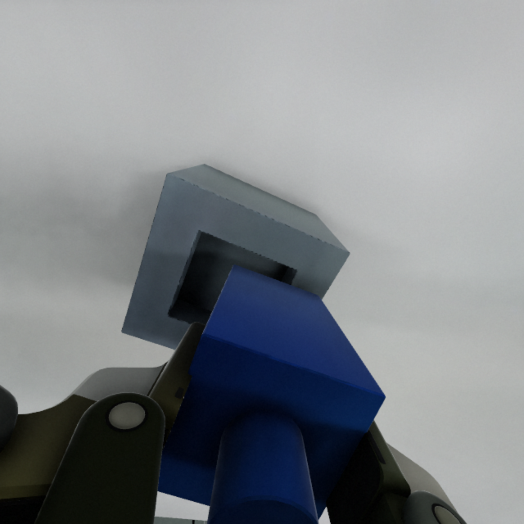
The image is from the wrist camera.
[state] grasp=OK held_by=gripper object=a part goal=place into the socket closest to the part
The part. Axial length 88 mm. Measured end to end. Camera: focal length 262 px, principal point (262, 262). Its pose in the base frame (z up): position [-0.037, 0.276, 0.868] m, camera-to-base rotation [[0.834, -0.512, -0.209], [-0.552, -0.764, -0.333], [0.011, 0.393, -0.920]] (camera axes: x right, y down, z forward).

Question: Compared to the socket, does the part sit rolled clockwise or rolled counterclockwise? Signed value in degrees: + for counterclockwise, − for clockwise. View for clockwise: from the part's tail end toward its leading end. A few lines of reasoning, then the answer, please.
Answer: Across its leading end, its midline runs from (218, 305) to (301, 334)
Matched to the socket, that would run from (219, 303) to (300, 336)
So it's rolled about 3° counterclockwise
Final answer: 3
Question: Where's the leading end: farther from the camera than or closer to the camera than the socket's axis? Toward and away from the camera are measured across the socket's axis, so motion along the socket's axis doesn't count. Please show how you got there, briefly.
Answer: Leading end at (260, 320), socket at (230, 294)
Gap along the axis ≈ 7.5 mm
Pushed straight in, it lands at (260, 311)
Its miss has a component of 15.0 px farther from the camera
Scale that way ≈ 1.67 px/mm
Offset = 15.0 / 1.67 = 9.0 mm
Final answer: farther
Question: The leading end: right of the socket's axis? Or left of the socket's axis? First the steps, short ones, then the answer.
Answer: Leading end at (260, 320), socket at (230, 294)
Gap along the axis ≈ 7.5 mm
Pushed straight in, it lands at (260, 311)
Its miss has a component of 31.5 px right
Scale that way ≈ 1.94 px/mm
Offset = 31.5 / 1.94 = 16.2 mm
Final answer: right
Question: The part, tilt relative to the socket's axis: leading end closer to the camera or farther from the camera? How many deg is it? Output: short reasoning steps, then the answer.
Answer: Leading end at (260, 320)
50 mm back along its center line: (261, 388)
If it were straight, that would be at (261, 412)
The difference has a component of 21.9 px closer to the camera
At about 2.26 px/mm, that's 21.9 / 2.26 = 9.7 mm
Its tail end leans asin(9.7 / 50) = 11° that way, so its leading end points farther from the camera
Final answer: 11° farther
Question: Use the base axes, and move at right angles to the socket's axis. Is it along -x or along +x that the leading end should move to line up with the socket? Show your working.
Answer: Move right ≈ -16.2 mm, along [0.78, -0.63, 0.00]
Move farther from the camera ≈ -9.0 mm, along [-0.63, -0.78, 0.00]
x: -16.2 × 0.78 + -9.0 × -0.63 = -7.0 mm
Final answer: -x
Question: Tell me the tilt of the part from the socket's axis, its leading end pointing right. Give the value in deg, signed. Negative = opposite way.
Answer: 1
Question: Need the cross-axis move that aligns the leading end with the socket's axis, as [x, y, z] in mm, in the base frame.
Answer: [-6.9, 17.2, 0.0]
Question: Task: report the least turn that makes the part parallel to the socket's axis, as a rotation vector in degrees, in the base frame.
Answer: [9, -6, 0]
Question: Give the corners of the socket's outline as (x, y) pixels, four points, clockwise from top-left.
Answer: (198, 229), (298, 270), (256, 346), (167, 316)
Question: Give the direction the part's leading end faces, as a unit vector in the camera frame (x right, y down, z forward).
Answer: [-0.01, -0.21, 0.98]
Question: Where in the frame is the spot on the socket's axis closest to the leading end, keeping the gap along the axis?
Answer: (228, 302)
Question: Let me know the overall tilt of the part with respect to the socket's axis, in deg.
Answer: 11
